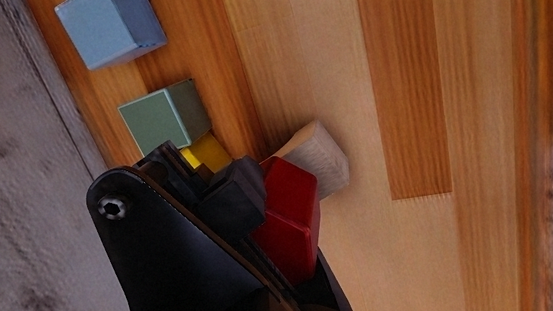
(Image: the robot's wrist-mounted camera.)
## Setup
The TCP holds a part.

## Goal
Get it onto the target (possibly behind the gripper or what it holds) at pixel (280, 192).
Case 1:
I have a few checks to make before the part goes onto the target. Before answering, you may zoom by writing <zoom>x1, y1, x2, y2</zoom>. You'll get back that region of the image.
<zoom>180, 60, 410, 290</zoom>
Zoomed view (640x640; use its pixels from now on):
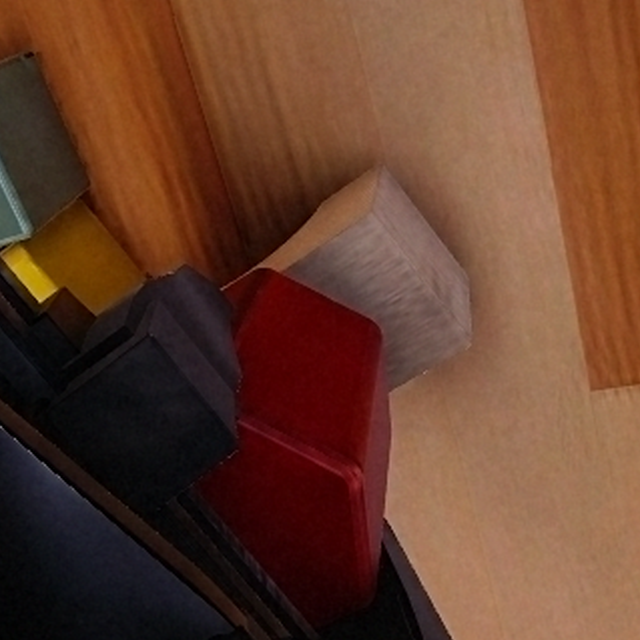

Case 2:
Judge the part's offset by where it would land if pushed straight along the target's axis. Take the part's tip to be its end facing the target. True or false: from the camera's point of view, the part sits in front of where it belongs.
True

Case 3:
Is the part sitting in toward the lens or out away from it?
in

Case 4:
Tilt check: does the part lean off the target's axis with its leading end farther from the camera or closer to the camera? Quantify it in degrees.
0.8° farther

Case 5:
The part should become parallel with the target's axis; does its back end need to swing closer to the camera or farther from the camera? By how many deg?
0.8° farther

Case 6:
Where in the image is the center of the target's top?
[279, 368]

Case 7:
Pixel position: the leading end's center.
[274, 381]

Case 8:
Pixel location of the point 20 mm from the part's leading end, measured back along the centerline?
[251, 448]

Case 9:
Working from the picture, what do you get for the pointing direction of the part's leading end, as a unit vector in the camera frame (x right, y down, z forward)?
[0.18, -0.37, 0.91]

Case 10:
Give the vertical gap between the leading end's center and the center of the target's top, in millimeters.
7.7

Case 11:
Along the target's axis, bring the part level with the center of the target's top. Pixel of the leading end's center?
[282, 359]
